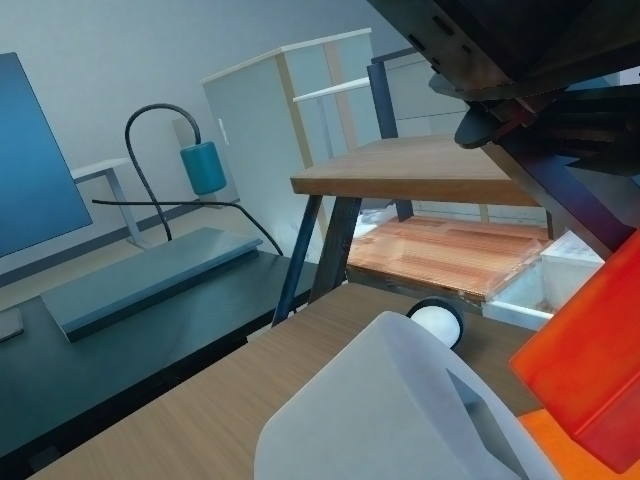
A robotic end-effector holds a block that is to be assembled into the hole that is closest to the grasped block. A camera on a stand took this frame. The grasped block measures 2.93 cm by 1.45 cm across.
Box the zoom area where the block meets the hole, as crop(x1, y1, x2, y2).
crop(300, 140, 640, 480)
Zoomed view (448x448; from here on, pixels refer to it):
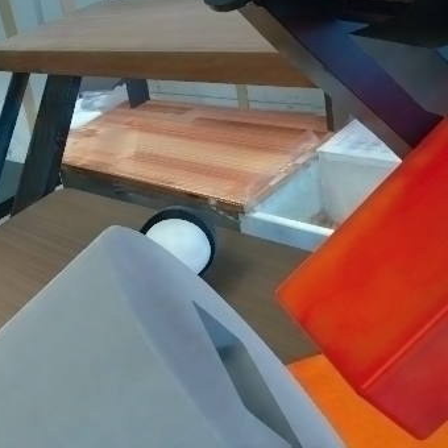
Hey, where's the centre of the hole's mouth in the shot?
(243, 370)
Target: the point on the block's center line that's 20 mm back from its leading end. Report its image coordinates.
(424, 276)
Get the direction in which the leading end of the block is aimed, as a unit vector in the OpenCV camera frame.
[-0.62, 0.76, 0.18]
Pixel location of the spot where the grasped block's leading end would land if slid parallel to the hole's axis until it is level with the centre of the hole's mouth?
(254, 424)
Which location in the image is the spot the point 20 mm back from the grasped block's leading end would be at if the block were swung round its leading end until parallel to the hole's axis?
(434, 284)
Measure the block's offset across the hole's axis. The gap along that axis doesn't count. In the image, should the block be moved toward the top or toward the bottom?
Top
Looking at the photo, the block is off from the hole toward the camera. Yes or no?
Yes
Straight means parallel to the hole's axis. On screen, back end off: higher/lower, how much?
Higher, 5°
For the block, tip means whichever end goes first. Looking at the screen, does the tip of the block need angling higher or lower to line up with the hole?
Higher
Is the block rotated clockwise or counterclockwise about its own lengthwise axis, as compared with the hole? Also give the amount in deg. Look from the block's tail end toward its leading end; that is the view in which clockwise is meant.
Clockwise, 4°
